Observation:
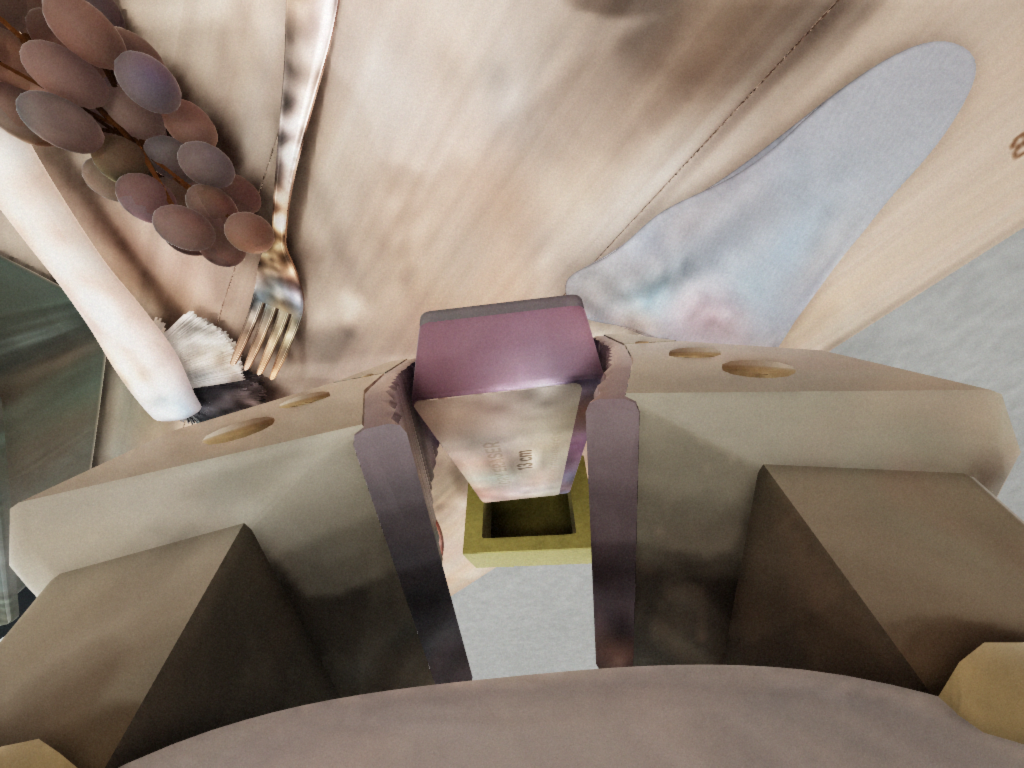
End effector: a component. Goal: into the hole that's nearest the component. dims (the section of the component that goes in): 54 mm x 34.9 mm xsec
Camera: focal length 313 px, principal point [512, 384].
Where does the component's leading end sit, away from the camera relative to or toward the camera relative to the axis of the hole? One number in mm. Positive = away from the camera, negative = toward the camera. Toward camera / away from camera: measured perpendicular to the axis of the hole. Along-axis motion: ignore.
16.1
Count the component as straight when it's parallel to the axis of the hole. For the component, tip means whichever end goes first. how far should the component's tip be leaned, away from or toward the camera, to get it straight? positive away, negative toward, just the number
-8°
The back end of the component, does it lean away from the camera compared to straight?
No
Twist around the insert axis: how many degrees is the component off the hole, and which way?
3°, counterclockwise
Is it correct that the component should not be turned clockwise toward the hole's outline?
No
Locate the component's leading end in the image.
[523, 470]
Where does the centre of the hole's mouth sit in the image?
[527, 504]
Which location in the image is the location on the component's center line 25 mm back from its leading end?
[521, 457]
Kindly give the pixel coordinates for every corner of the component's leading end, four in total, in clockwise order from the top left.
[481, 449], [559, 441], [568, 494], [483, 503]
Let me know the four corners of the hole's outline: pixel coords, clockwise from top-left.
[484, 478], [568, 473], [576, 534], [481, 538]
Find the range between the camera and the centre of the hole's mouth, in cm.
21.5 cm
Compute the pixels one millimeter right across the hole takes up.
1.6
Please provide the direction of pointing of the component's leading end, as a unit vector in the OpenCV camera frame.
[0.07, 0.53, 0.84]
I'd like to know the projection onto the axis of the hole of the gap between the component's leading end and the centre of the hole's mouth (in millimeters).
14.4
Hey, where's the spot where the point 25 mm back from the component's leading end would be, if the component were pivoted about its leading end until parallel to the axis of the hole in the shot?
[519, 452]
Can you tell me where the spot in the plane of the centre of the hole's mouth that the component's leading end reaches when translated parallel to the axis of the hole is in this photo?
[524, 480]
